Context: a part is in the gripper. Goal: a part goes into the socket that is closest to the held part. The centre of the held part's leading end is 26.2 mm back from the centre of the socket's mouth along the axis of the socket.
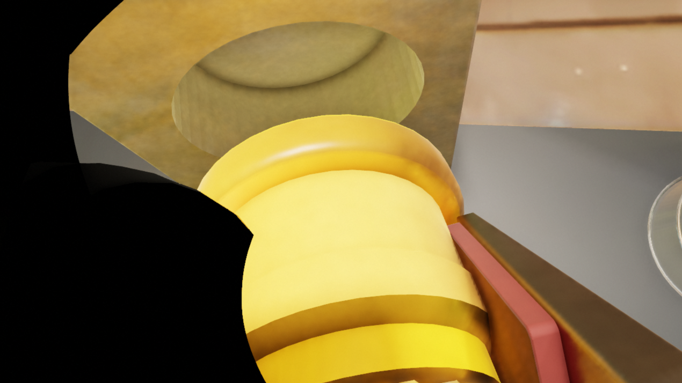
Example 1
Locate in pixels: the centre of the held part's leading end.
[325, 213]
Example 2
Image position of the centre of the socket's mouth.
[302, 110]
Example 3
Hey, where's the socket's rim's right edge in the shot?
[423, 88]
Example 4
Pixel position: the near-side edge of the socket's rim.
[286, 24]
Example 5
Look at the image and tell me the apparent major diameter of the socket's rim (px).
254
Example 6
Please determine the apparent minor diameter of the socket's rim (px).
139
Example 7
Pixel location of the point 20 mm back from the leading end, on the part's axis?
[339, 291]
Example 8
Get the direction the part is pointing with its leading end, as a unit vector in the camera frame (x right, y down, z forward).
[-0.16, -0.72, 0.67]
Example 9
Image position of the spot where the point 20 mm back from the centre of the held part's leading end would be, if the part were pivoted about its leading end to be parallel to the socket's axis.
[342, 304]
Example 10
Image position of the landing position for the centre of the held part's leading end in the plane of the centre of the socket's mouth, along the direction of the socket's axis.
[306, 111]
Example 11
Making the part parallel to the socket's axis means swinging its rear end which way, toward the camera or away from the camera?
away
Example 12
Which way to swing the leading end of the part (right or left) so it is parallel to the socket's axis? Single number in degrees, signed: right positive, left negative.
-0.2
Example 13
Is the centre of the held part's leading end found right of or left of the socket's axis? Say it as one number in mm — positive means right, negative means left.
0.9
